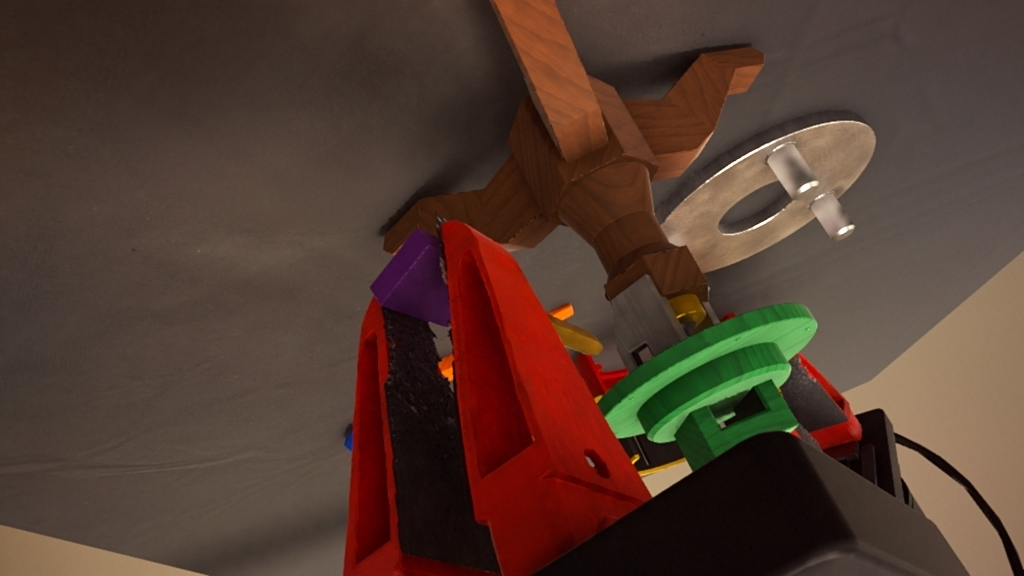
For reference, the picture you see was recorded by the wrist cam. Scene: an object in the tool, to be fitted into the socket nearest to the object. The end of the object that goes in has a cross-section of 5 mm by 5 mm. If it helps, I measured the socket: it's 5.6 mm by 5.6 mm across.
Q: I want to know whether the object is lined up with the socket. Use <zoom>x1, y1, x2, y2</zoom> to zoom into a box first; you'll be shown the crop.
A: <zoom>510, 290, 680, 460</zoom>
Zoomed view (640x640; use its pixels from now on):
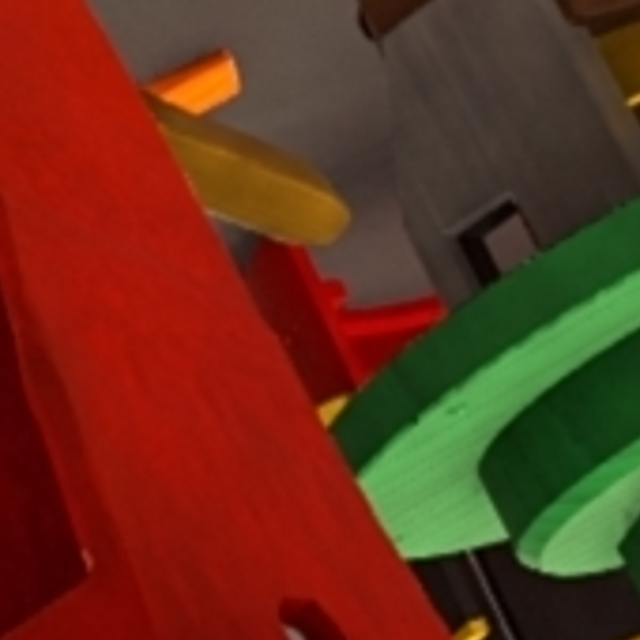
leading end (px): (325, 212)
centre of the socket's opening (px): (496, 249)
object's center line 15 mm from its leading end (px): (207, 165)
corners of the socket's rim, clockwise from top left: (451, 236), (507, 197), (542, 263), (484, 302)
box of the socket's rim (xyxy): [451, 197, 542, 302]
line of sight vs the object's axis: 34.1 degrees
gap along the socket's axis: 24 mm
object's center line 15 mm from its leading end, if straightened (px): (196, 208)
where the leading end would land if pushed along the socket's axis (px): (502, 218)
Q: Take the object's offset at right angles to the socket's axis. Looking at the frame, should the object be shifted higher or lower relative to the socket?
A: Lower
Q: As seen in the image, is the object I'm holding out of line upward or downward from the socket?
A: upward
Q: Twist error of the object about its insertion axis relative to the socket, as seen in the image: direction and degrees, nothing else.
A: counterclockwise 17.0°
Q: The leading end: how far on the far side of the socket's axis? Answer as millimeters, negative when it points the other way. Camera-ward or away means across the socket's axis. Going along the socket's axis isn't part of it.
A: -1
